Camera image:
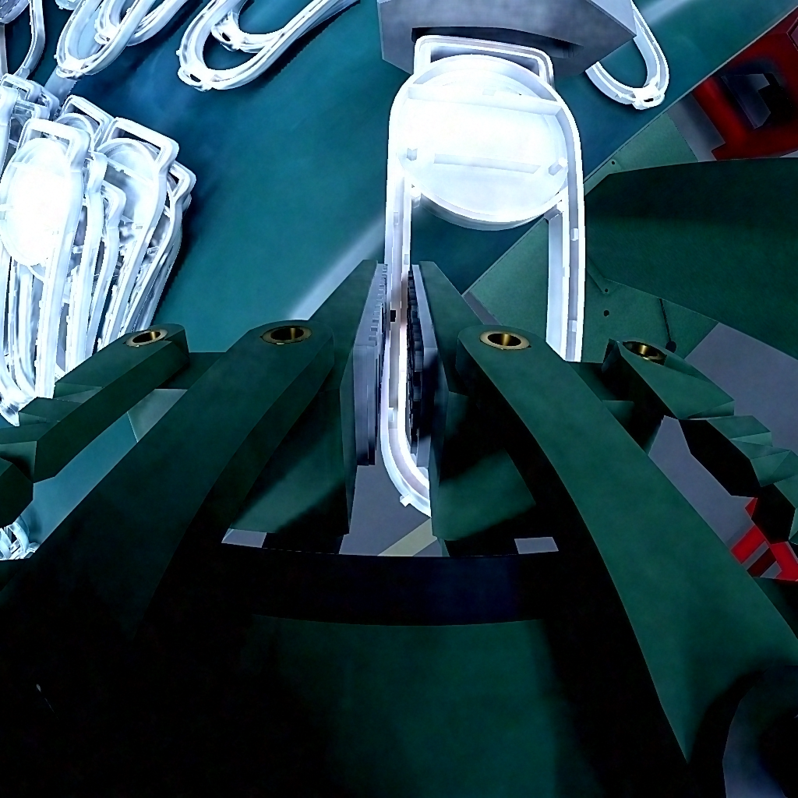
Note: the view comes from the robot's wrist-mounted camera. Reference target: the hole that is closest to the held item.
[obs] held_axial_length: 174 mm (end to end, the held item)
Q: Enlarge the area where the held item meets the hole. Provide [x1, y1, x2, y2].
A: [270, 0, 670, 400]
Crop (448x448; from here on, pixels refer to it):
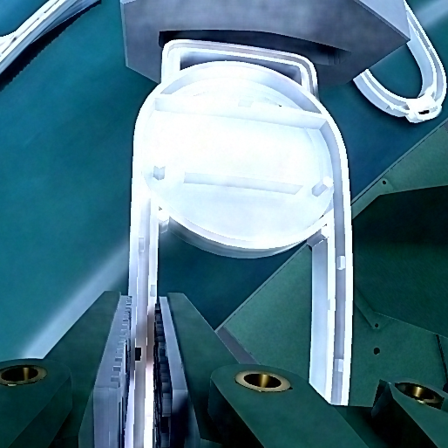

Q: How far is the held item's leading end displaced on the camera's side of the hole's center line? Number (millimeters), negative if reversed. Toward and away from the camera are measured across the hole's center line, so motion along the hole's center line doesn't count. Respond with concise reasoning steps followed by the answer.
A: Leading end at [237, 54], hole at [257, 43]
Gap along the axis ≈ 5.6 mm
Pushed straight in, it lands at [236, 40]
Its miss has a component of 3.5 px closer to the camera
Scale that way ≈ 1.22 px/mm
Offset = 3.5 / 1.22 = 2.9 mm
Answer: 2.9

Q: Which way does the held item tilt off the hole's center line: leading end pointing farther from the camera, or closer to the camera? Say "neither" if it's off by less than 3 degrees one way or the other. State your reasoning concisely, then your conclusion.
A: If it were straight, the held item would be seen about 65° from end-on
It's seen about 51° from end-on
Its tail end leans 65 - 51 = 14° closer to the camera, so its leading end points farther from the camera
Answer: Farther

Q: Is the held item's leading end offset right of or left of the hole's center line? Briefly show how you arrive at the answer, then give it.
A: Leading end at [237, 54], hole at [257, 43]
Gap along the axis ≈ 5.6 mm
Pushed straight in, it lands at [236, 40]
Its miss has a component of 20.7 px left
Scale that way ≈ 3.06 px/mm
Offset = 20.7 / 3.06 = 6.8 mm
Answer: Left
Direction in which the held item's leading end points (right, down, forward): [0.03, -0.98, -0.19]
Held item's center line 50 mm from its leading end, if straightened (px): [244, 192]
